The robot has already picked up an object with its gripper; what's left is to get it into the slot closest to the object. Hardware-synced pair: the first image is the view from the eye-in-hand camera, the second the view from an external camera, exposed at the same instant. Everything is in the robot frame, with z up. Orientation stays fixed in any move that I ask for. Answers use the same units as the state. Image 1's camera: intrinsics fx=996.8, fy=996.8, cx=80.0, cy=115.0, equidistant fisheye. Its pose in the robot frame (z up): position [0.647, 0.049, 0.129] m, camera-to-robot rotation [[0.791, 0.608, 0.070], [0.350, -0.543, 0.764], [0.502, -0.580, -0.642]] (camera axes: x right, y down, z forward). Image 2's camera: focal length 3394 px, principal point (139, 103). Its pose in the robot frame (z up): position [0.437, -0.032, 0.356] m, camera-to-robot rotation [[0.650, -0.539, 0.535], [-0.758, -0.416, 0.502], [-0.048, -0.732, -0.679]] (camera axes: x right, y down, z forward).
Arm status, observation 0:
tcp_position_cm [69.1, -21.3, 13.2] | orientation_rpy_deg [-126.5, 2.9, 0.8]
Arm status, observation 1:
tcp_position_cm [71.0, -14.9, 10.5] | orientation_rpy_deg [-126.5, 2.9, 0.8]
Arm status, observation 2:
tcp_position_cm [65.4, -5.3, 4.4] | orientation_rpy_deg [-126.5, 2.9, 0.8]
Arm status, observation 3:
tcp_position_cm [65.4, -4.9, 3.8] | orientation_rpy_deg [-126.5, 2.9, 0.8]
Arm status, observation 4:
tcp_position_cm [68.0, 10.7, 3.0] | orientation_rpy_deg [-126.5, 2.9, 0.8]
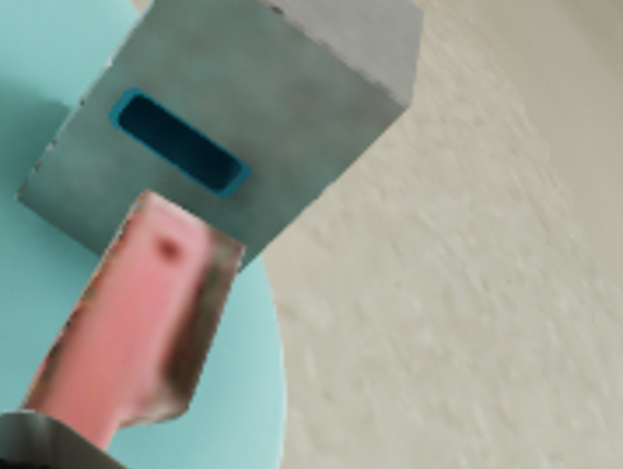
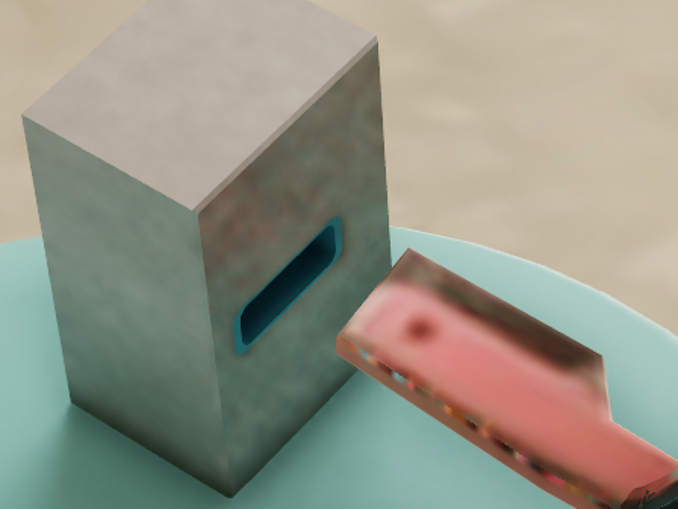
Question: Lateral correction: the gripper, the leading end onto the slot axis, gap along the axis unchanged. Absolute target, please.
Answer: [67.2, 10.7, 3.5]
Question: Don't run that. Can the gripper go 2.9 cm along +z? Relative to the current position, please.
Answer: [0.0, 0.0, 2.9]
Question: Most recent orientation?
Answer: [-126.5, 2.9, 0.8]
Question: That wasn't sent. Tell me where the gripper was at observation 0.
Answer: [69.1, -21.3, 13.2]
